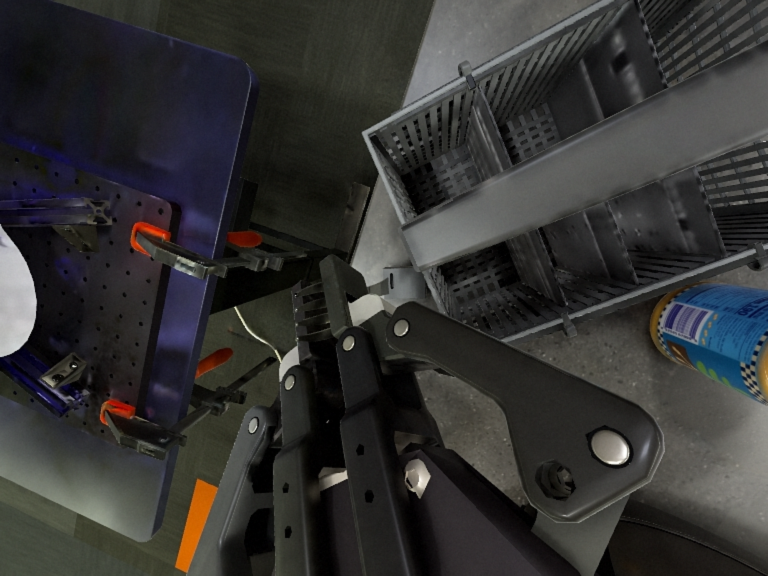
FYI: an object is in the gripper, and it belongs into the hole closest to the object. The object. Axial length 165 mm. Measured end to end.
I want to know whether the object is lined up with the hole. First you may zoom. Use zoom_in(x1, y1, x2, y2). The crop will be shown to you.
zoom_in(350, 230, 450, 330)
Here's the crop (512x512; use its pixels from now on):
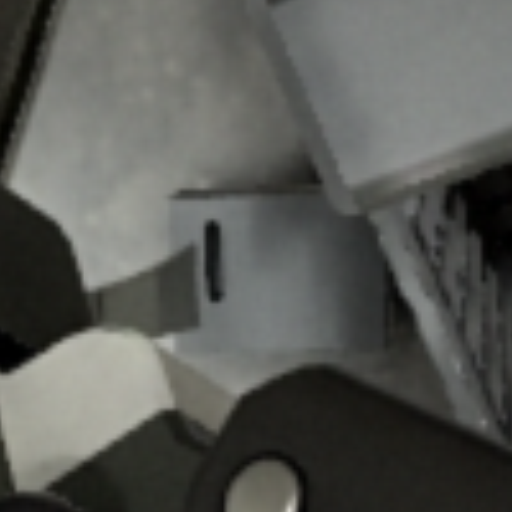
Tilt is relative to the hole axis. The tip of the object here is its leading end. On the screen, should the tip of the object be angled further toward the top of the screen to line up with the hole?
Yes
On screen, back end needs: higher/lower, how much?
Lower, 5.3°
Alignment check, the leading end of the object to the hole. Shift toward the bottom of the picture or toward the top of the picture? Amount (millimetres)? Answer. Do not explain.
up, 0.5 mm
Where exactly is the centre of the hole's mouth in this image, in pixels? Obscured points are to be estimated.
(213, 261)
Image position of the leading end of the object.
(193, 286)
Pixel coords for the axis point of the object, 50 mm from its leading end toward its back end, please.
(131, 305)
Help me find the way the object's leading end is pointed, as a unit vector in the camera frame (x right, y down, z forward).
[0.18, -0.06, 0.98]
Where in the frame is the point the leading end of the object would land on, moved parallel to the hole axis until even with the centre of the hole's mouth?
(215, 263)
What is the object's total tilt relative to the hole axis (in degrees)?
5.5 deg
